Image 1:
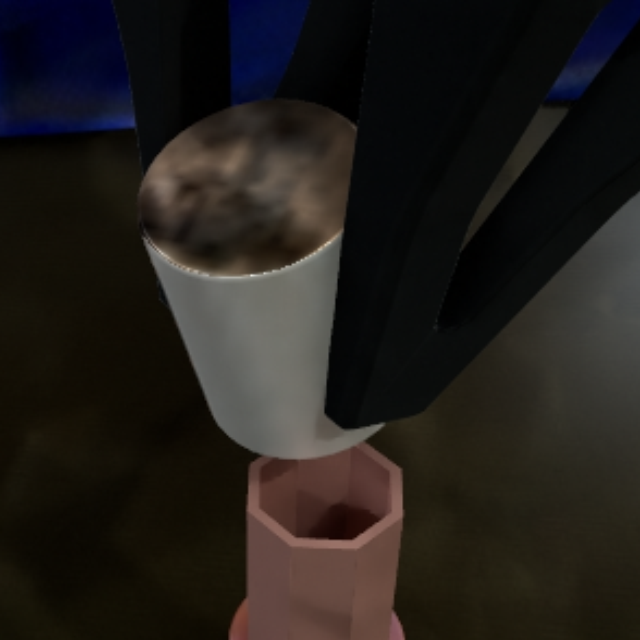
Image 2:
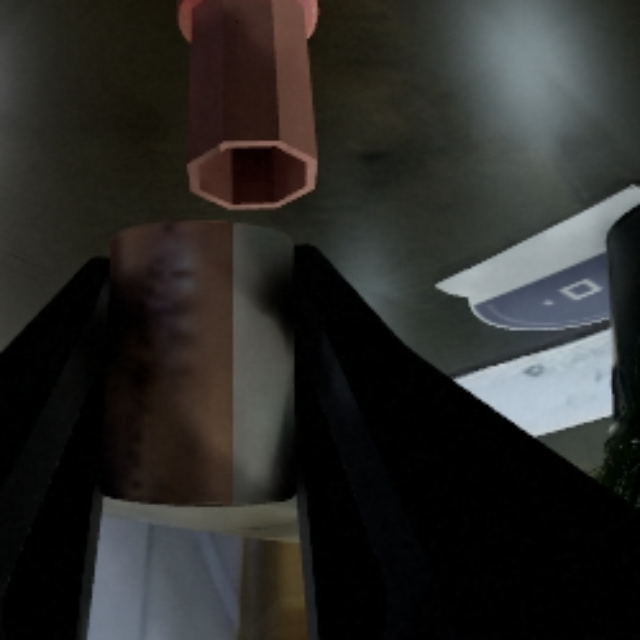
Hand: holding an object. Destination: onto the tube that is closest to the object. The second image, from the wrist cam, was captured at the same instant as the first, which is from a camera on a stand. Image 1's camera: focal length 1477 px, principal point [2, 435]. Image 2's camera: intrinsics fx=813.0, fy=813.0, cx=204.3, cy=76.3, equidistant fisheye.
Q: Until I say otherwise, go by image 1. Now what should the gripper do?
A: Tilt the object's back end 10.8° right and 9.8° away from the camera, pivoting on its leading end. Shift the object 0.28 cm right and 0.78 cm towards the camera. Then push it straight on.
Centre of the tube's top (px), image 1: [324, 489]
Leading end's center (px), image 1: [307, 375]
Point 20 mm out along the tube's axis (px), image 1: [331, 378]
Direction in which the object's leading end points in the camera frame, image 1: [0.33, 0.55, 0.77]
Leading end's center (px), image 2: [202, 241]
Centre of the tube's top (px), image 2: [253, 177]
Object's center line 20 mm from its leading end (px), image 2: [199, 383]
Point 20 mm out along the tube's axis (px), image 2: [256, 298]
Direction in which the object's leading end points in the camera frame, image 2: [0.01, -0.91, 0.41]
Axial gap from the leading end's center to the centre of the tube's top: 1.28 cm
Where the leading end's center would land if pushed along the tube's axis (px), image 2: [203, 165]
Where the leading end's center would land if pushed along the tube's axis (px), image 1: [305, 444]
